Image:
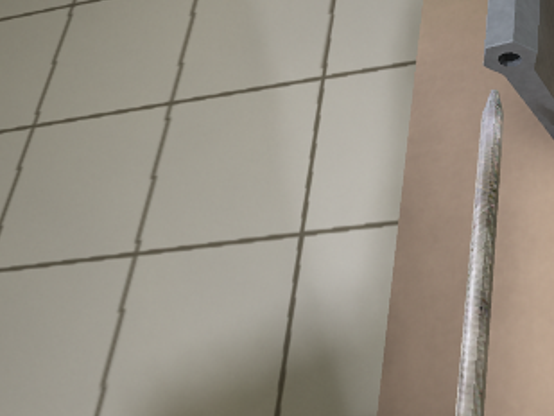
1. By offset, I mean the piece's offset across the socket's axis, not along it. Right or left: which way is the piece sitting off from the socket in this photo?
left

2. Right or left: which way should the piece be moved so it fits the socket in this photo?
right

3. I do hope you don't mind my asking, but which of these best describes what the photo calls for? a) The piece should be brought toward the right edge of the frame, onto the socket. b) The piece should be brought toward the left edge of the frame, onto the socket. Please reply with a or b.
a

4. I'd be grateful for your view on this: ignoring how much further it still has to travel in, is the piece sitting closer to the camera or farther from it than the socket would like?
farther

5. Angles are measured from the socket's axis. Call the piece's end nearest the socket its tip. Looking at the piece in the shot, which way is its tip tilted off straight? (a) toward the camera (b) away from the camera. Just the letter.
b

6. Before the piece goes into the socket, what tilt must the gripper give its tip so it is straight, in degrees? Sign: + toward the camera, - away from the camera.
+9.3°

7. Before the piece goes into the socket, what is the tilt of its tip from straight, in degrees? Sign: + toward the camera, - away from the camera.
-9.3°
